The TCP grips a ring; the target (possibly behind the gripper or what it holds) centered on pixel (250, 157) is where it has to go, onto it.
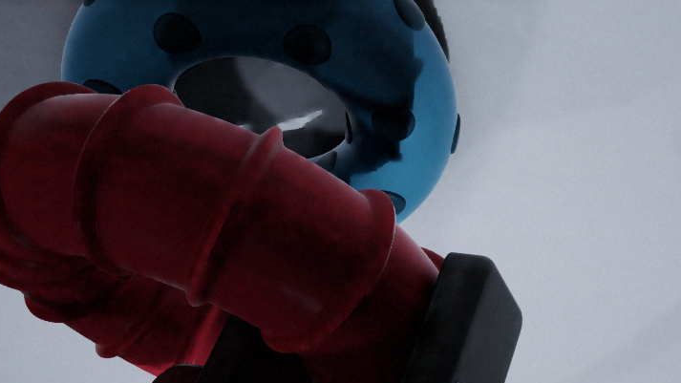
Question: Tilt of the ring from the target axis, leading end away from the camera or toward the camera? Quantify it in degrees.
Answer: toward, 16 deg
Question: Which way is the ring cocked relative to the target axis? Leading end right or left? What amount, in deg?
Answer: right, 13 deg
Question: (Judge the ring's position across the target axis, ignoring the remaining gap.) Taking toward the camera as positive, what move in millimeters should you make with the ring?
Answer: -19.6 mm
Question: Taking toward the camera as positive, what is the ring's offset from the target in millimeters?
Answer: 19.6 mm
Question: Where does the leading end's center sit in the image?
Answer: [247, 222]
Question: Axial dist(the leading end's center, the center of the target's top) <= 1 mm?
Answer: no
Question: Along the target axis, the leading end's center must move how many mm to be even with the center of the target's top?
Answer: 35.3 mm
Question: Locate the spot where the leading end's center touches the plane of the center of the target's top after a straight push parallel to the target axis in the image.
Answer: [275, 100]
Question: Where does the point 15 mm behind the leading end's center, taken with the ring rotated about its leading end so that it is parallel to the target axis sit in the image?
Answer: [232, 286]
